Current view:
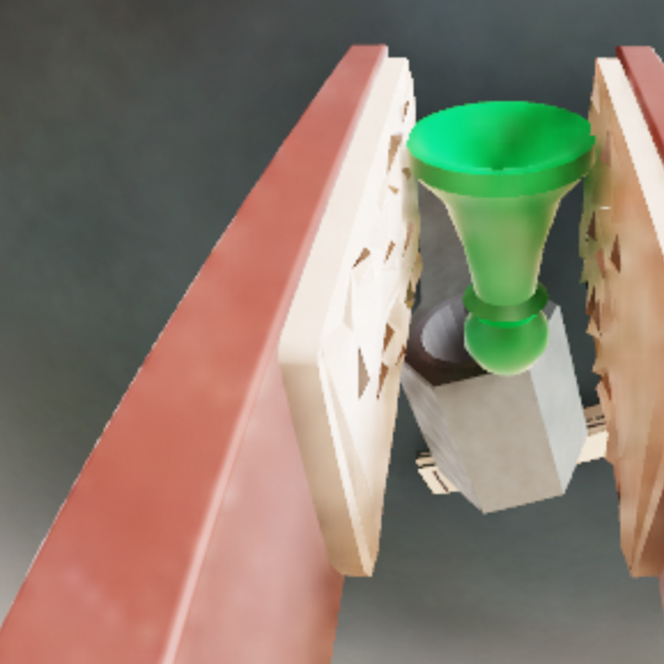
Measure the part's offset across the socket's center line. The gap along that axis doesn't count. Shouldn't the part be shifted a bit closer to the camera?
No
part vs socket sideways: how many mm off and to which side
3 mm, right
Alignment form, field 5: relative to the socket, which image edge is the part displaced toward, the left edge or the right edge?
Right edge
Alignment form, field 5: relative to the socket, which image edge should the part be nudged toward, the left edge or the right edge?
Left edge
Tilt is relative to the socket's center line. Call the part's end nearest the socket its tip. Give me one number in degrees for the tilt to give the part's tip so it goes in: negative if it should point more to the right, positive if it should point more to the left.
-11°
